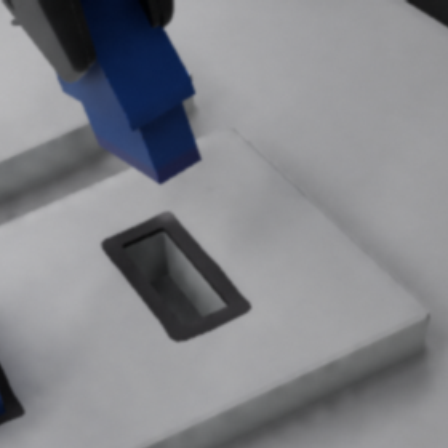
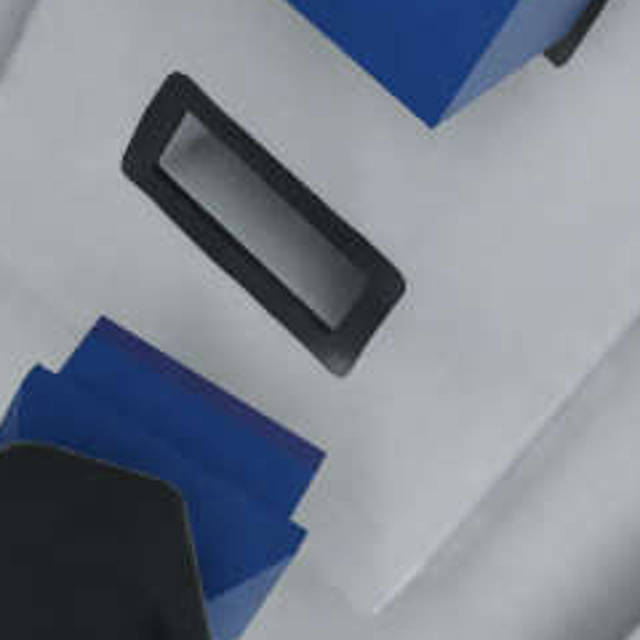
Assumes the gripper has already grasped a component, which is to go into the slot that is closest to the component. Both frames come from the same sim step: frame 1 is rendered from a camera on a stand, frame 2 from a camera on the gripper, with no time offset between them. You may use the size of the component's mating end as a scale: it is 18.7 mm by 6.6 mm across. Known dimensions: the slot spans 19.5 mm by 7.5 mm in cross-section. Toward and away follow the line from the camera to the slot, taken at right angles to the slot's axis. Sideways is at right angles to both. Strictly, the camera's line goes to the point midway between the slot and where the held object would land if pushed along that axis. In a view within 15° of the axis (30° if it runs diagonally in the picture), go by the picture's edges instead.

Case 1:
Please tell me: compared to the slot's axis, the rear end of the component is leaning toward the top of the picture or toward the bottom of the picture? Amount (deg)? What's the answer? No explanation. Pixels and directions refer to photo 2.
12 degrees down
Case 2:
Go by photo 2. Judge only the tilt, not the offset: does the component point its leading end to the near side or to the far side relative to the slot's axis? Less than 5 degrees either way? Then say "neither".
Far side
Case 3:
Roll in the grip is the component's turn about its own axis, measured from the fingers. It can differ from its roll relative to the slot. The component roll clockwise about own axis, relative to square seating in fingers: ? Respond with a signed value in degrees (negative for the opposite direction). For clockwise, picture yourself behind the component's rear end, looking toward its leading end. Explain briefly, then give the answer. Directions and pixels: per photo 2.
Across its leading end, its midline runs from (84, 344) to (308, 483)
Square in the fingers, that would run from (89, 336) to (302, 491)
So it's rolled about 6° counterclockwise
Answer: -6
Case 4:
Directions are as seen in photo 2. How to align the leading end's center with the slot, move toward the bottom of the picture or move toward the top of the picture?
Up
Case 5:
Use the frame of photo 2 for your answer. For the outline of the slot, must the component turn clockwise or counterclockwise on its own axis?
Clockwise
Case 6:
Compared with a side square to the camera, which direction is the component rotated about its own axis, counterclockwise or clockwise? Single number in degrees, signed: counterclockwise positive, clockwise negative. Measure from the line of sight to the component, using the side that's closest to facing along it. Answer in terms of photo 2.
3
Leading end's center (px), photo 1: (147, 152)
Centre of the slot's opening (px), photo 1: (172, 274)
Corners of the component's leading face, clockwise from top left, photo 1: (98, 145), (135, 122), (202, 159), (160, 185)
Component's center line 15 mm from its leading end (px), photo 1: (112, 59)
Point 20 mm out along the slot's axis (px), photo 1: (162, 171)
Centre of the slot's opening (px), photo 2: (257, 222)
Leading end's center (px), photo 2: (195, 413)
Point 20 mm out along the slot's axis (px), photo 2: (93, 337)
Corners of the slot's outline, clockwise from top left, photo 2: (185, 105), (371, 280), (329, 339), (148, 168)
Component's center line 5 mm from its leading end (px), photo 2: (170, 452)
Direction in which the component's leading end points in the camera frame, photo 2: [0.41, -0.46, 0.79]
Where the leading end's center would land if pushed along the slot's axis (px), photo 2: (326, 313)
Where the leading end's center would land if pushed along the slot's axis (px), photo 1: (157, 235)
